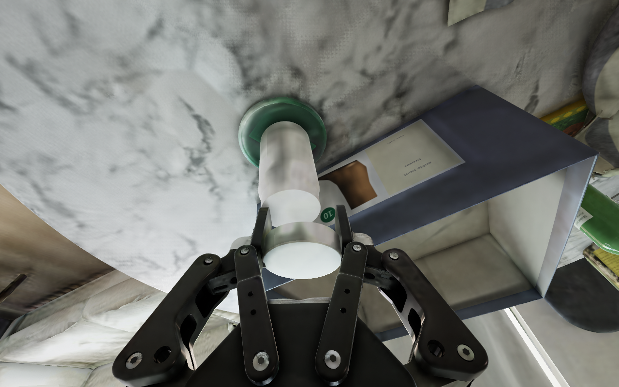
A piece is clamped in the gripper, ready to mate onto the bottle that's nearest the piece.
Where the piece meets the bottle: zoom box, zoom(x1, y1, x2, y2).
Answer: zoom(240, 160, 360, 280)
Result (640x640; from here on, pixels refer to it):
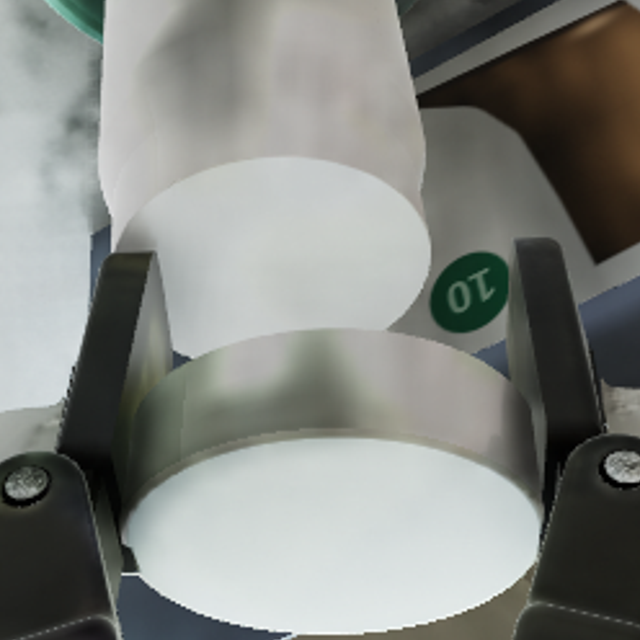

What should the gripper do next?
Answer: Tilt the piece's rear end 5° to the right and 2° nearer to the camera, pivoting on its leading end. Shift the piece 5.5 mm to the left and 2.0 mm nearer to the camera. Then guide it straight on.
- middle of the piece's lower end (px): [333, 447]
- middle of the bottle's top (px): [273, 271]
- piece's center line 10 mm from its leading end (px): [334, 521]
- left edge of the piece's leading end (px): [131, 453]
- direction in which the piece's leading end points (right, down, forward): [-0.02, -0.73, 0.68]
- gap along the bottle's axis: 27.7 mm
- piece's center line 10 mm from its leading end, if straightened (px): [342, 519]
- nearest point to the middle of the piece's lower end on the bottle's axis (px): [288, 443]
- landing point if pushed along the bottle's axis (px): [314, 276]
